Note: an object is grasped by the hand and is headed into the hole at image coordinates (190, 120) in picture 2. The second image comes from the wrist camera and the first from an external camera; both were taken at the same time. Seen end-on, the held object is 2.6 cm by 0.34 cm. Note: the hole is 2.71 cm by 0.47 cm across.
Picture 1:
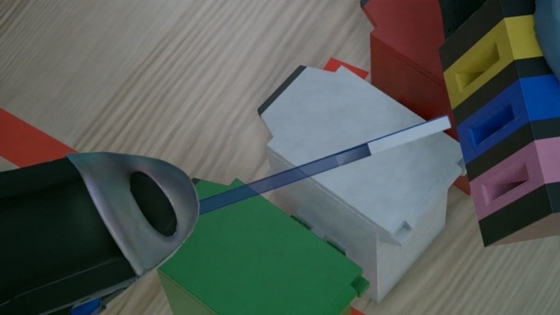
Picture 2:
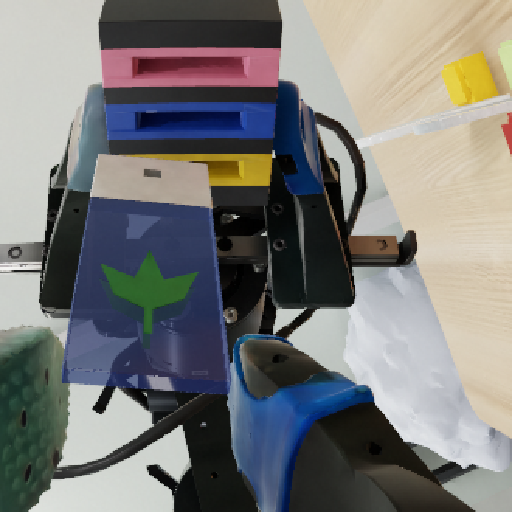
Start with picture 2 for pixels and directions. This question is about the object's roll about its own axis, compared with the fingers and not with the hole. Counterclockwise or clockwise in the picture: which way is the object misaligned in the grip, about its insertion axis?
clockwise
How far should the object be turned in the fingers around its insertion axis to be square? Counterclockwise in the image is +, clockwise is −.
8°
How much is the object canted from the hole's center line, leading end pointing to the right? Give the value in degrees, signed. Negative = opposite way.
-1
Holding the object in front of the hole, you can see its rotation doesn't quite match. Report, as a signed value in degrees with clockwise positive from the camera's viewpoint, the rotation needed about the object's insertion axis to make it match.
-8 degrees
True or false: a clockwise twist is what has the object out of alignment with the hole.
True
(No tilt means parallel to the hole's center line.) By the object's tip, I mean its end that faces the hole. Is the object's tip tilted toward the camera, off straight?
No.
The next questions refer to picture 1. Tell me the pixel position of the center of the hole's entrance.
(490, 124)
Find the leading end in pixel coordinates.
(430, 127)
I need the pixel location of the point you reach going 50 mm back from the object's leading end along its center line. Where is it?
(248, 191)
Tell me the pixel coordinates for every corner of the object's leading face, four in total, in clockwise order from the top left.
(410, 128), (447, 113), (452, 127), (414, 140)
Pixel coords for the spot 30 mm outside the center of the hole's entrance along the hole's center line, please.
(384, 139)
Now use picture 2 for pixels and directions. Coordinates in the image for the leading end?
(152, 164)
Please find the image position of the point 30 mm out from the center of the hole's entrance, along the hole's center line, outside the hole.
(189, 190)
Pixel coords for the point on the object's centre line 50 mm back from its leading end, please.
(148, 284)
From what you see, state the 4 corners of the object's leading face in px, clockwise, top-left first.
(98, 153), (207, 163), (205, 176), (97, 165)
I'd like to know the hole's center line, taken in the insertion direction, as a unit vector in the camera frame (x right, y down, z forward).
[-0.04, -0.76, 0.64]
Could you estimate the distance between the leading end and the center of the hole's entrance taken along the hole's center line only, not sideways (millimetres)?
20.6 mm
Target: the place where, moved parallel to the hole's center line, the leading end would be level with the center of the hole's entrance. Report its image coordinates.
(156, 118)
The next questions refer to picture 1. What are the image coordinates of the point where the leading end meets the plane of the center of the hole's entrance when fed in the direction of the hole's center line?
(504, 117)
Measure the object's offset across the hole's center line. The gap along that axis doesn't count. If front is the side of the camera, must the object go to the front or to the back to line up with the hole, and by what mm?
To the back, 8.9 mm.
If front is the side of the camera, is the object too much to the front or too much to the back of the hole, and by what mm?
Too much to the front, 8.9 mm.
